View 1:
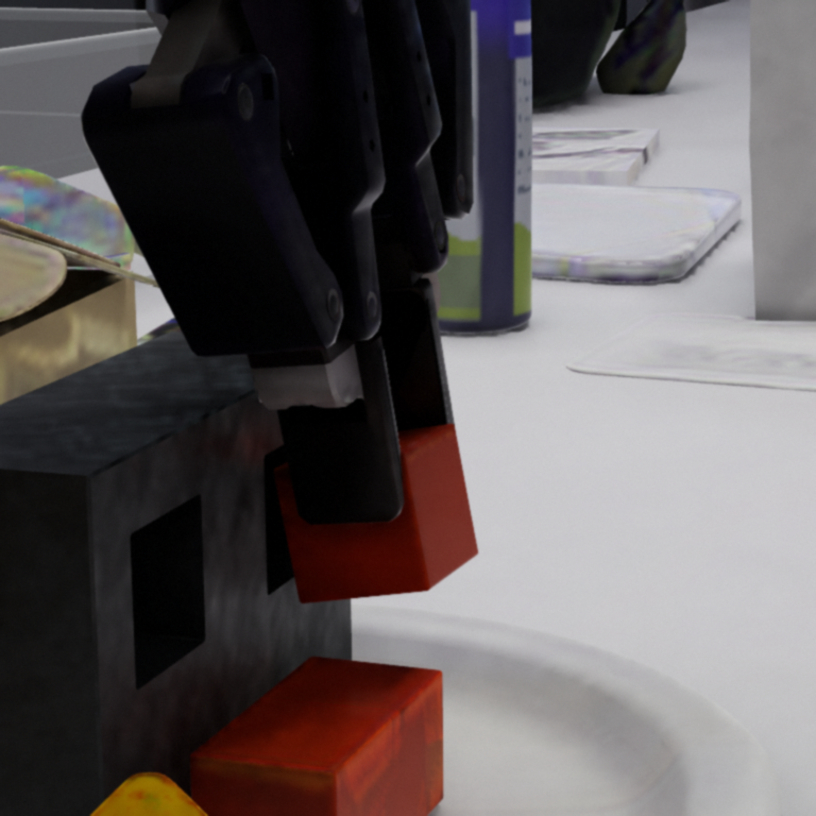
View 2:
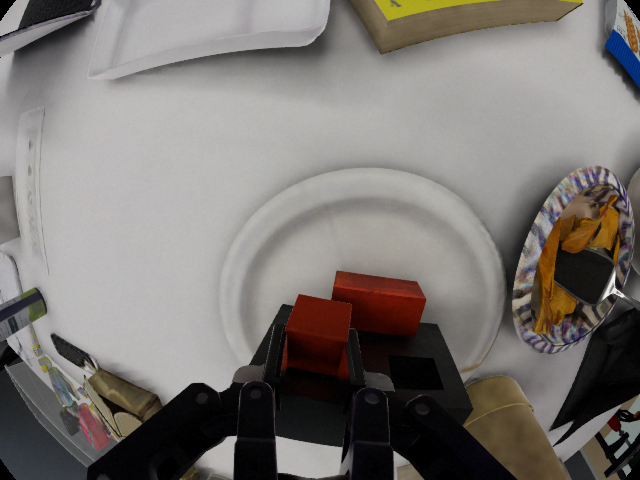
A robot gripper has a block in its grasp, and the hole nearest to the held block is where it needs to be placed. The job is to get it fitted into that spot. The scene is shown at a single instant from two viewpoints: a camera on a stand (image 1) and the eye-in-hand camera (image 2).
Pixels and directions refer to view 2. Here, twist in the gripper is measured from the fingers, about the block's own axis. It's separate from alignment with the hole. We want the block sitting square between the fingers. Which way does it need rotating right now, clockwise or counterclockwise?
It needs rotating counterclockwise, by 9°.

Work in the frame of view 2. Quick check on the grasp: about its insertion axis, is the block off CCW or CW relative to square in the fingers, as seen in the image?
CW

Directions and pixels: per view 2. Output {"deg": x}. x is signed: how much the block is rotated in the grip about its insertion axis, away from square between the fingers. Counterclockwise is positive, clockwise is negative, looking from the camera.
{"deg": -9}

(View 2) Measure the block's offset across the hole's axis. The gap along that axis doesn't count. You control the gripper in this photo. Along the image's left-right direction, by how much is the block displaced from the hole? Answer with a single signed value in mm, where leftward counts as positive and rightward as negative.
-2 mm

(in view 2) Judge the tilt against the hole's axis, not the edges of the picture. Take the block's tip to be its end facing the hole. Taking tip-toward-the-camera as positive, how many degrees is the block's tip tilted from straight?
-11 degrees

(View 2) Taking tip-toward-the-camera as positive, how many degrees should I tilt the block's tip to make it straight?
11 degrees

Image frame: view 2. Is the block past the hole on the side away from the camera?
Yes

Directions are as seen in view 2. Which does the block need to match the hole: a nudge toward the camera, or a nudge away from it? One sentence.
It needs a nudge toward the camera.
